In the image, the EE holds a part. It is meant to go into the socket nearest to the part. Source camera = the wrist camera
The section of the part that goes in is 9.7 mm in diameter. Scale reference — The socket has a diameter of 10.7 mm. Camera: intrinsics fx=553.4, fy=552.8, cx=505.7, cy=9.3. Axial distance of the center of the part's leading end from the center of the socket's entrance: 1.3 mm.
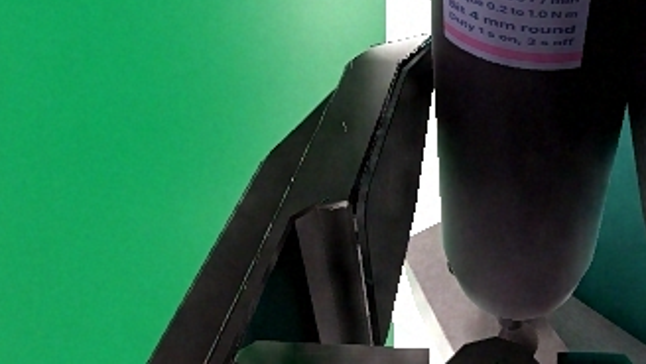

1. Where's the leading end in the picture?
(511, 313)
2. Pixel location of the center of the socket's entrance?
(517, 341)
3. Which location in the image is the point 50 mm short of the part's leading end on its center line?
(522, 189)
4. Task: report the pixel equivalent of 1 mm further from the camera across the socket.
3.9
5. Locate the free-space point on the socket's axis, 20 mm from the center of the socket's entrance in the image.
(507, 288)
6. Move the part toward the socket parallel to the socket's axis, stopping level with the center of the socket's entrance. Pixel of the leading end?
(512, 317)
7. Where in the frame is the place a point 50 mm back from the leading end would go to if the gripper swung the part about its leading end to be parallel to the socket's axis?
(485, 166)
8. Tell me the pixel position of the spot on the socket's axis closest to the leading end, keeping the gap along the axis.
(516, 338)
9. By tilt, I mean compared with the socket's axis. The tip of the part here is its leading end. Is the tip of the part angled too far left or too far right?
Too far left
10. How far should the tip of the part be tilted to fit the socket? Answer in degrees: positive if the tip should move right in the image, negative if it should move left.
+8°
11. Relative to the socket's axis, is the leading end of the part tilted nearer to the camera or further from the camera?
further
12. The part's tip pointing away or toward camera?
away
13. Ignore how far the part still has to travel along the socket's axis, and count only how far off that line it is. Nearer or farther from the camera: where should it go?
nearer
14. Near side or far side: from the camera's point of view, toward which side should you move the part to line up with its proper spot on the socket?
Near side
